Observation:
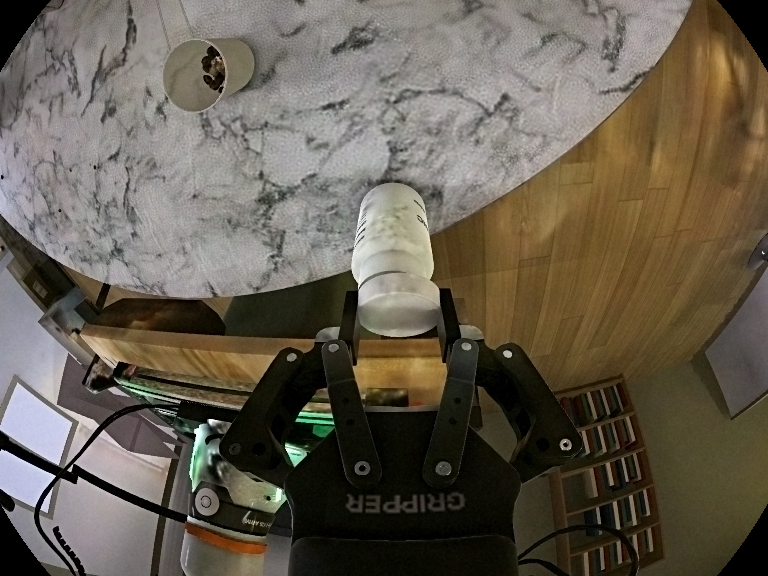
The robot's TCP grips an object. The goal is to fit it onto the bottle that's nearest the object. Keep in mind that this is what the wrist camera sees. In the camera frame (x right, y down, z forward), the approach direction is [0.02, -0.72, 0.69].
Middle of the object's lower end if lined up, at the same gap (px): (392, 301)
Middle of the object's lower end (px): (399, 298)
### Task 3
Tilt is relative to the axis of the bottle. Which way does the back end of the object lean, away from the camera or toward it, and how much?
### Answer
Away from the camera, 7.6 degrees.
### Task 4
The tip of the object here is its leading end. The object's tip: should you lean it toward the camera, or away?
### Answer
away
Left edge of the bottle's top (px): (357, 296)
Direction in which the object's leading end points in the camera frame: [0.02, -0.81, 0.59]
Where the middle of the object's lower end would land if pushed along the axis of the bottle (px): (398, 293)
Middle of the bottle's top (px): (392, 296)
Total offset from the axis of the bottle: 4.4 mm
